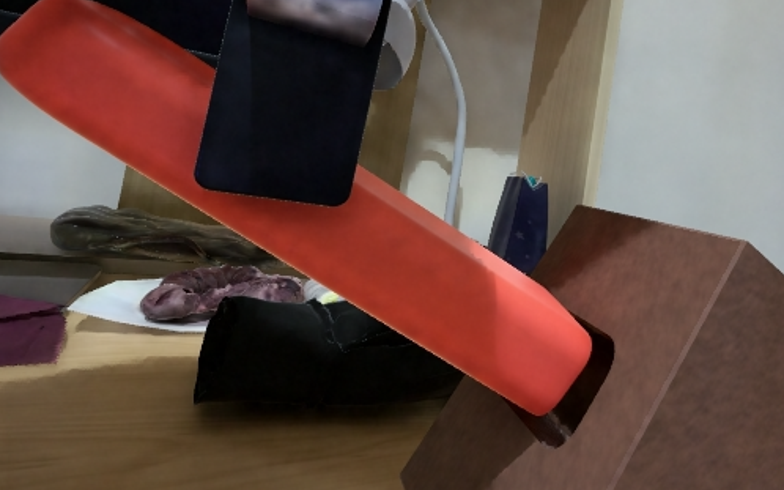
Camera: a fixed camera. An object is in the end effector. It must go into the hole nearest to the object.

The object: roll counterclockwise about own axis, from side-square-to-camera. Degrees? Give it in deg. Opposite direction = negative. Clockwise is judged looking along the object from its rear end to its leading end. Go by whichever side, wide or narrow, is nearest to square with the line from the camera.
-10

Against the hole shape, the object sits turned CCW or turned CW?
CW

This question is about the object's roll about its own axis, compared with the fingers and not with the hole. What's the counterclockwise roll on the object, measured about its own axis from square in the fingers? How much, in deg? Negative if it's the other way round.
-6

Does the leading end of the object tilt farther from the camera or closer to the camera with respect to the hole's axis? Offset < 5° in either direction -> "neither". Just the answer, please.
neither

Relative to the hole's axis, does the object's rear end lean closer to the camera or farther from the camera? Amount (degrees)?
Farther, 1°

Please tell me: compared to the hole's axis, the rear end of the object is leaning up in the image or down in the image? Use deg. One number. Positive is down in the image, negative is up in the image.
-1

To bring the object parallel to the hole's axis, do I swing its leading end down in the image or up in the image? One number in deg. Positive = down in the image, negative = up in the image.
-1

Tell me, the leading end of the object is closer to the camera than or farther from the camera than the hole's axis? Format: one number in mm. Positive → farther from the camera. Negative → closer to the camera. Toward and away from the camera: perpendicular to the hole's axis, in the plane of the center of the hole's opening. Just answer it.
2.6

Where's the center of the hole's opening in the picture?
(544, 361)

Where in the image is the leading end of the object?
(541, 344)

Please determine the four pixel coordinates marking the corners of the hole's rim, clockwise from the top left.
(535, 291), (625, 344), (557, 462), (482, 374)

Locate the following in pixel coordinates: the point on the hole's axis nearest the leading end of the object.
(539, 358)

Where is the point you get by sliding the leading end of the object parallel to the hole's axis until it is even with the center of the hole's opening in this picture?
(546, 347)
